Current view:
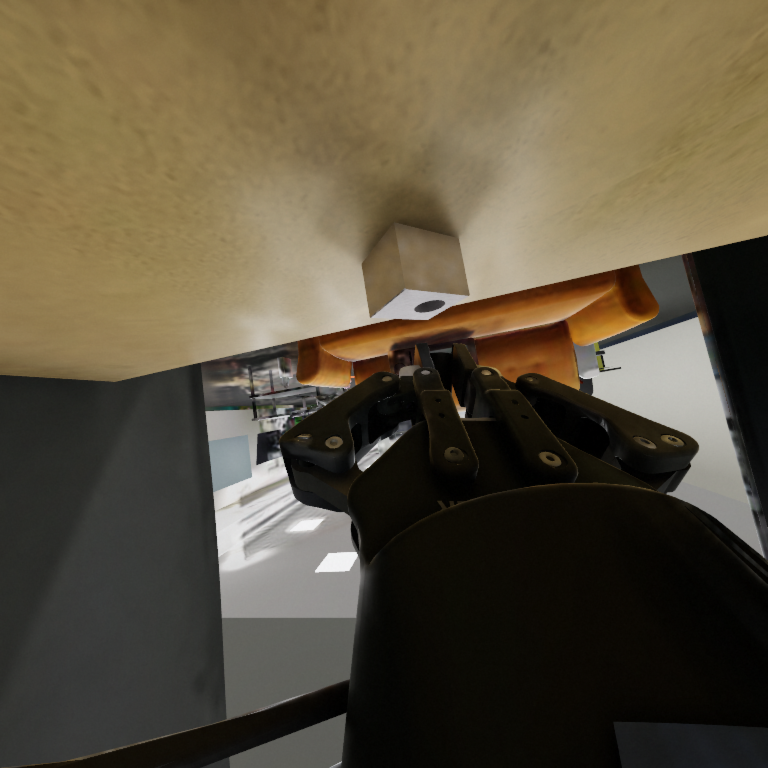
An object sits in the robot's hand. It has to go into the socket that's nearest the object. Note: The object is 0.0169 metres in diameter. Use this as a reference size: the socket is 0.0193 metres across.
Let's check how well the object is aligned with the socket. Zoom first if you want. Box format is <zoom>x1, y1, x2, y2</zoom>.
<zoom>350, 270, 480, 400</zoom>
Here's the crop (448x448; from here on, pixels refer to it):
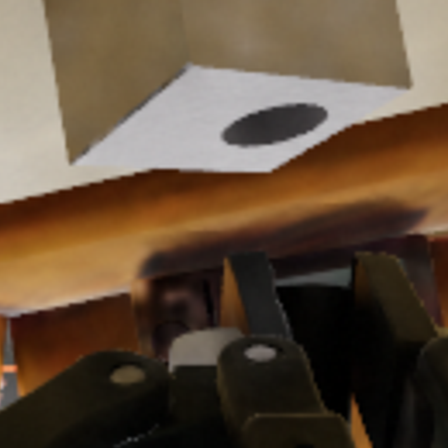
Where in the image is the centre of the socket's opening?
[274, 126]
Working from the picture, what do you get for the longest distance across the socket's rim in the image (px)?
109 px
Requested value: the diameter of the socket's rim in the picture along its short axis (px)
36 px
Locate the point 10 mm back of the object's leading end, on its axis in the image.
[306, 349]
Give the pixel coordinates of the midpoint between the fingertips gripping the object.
[304, 300]
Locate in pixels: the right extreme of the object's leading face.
[355, 292]
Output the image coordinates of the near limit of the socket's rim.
[270, 107]
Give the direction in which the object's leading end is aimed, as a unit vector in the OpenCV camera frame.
[0.02, -0.99, 0.10]
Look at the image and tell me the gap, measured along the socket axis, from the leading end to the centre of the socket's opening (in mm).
31 mm
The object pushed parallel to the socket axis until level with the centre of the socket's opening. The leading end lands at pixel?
[276, 125]
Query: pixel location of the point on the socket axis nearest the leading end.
[304, 294]
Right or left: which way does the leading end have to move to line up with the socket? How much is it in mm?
0 mm
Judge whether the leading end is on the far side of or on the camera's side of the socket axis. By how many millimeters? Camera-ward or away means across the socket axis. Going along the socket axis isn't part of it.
0 mm
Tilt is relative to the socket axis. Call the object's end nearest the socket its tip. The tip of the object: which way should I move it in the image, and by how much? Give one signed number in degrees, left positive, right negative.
10°
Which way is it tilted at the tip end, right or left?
right
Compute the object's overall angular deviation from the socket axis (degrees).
10 degrees
